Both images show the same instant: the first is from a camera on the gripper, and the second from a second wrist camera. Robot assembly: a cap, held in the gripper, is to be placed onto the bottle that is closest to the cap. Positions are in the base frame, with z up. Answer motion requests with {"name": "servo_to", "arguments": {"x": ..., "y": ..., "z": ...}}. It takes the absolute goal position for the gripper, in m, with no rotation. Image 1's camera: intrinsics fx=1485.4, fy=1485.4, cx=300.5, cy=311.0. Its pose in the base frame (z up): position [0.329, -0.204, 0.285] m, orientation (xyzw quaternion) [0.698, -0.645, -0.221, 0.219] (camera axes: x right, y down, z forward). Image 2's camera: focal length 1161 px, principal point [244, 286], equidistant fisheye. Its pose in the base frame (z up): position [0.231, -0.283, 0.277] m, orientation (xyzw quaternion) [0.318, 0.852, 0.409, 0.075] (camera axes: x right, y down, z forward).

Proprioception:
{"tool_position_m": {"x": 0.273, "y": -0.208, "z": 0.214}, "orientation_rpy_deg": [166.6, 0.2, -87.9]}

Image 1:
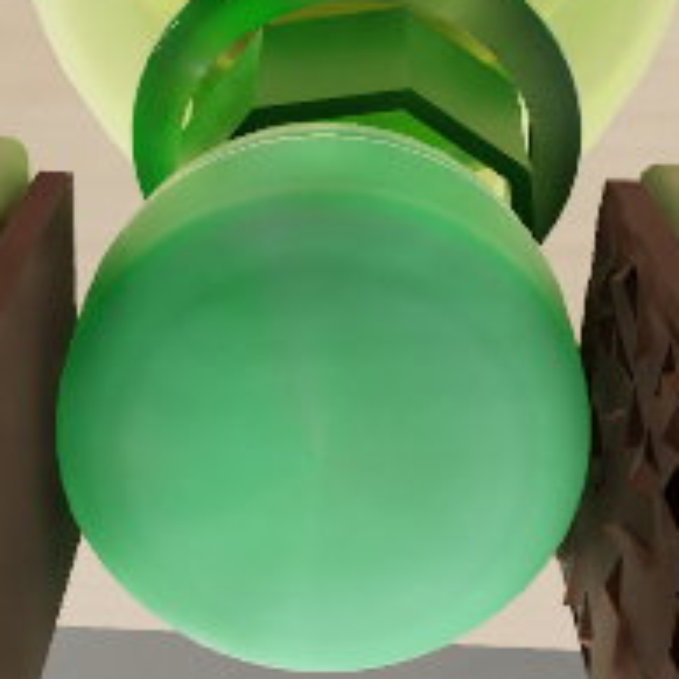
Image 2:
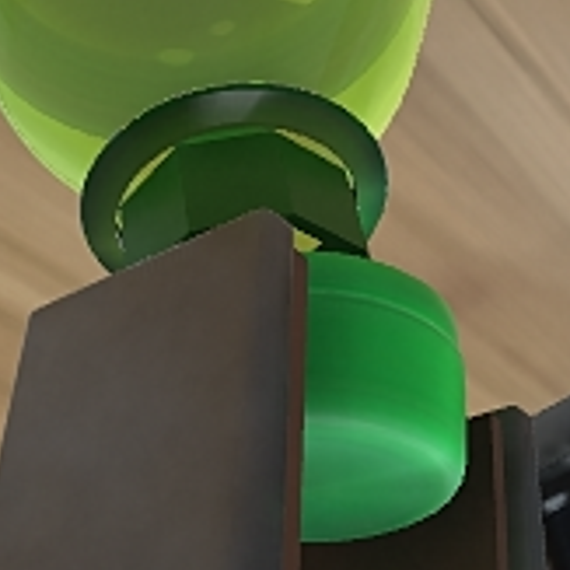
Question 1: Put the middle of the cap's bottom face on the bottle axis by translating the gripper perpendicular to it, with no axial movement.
{"name": "servo_to", "arguments": {"x": 0.276, "y": -0.210, "z": 0.214}}
